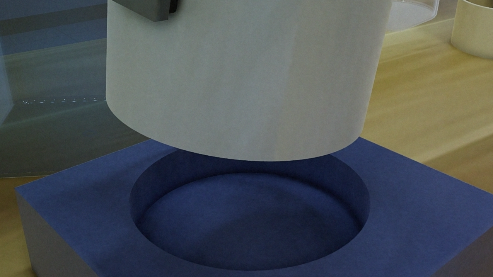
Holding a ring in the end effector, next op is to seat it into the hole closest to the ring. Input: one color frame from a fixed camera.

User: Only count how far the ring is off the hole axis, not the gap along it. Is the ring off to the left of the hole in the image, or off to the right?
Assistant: It's off to the left.
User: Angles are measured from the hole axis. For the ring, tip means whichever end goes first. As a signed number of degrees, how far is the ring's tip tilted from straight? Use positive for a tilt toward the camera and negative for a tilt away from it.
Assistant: +2°
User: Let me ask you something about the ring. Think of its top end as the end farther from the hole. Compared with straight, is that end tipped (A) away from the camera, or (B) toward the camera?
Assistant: A
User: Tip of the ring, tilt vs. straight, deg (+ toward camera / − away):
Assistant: 2°
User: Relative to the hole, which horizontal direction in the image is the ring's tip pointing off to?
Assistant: Left
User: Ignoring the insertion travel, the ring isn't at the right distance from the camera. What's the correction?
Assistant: Move it farther from the camera.
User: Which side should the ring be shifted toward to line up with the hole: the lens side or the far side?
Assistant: the far side
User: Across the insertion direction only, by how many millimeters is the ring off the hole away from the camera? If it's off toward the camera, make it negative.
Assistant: -1.1 mm
